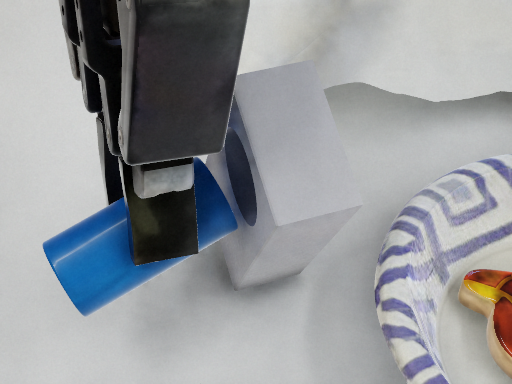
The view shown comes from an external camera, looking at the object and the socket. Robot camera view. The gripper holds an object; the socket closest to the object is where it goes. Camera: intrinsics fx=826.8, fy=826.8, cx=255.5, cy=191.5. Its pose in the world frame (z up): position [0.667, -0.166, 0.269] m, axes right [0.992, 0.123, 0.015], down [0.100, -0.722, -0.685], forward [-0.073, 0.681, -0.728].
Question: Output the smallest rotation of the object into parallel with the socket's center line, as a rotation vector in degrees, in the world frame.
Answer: [-6, 12, -9]

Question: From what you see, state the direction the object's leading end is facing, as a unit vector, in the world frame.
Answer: [0.79, 0.57, 0.24]

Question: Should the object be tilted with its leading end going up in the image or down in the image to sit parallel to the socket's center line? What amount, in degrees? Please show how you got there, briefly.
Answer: Leading end at [217, 192]
50 mm back along its center line: [89, 265]
If it were straight, that would be at [73, 226]
The difference has a component of 41.7 px down in the image
At about 2.98 px/mm, that's 41.7 / 2.98 = 14.0 mm
Its back end leans asin(14.0 / 50) = 16° that way, so its leading end points up in the image
=> 16° down

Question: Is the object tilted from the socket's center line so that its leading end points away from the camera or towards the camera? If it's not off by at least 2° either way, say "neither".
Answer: towards

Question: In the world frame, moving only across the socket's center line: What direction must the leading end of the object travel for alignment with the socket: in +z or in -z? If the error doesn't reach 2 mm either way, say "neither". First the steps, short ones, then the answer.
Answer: Move down in the image ≈ -3.3 mm, along [0.33, -0.66, -0.67]
Move away from the camera ≈ -14.1 mm, along [-0.30, 0.61, -0.74]
z: -3.3 × -0.67 + -14.1 × -0.74 = 12.6 mm
=> +z

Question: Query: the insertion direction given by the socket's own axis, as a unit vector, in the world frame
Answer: [0.90, 0.44, 0.00]

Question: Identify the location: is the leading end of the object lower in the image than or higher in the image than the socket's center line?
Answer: lower

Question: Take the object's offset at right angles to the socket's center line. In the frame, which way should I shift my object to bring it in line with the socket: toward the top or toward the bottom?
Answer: top

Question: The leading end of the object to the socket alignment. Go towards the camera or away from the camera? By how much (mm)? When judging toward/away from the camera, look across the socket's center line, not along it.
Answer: 14.1 mm towards

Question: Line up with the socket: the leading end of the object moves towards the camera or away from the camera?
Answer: towards
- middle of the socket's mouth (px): [240, 177]
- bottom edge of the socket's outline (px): [252, 226]
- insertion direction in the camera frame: [0.94, -0.23, 0.24]
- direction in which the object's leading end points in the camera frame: [0.86, -0.49, 0.16]
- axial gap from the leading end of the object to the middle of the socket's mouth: 5.9 mm
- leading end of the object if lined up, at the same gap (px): [223, 181]
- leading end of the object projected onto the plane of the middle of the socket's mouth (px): [233, 188]
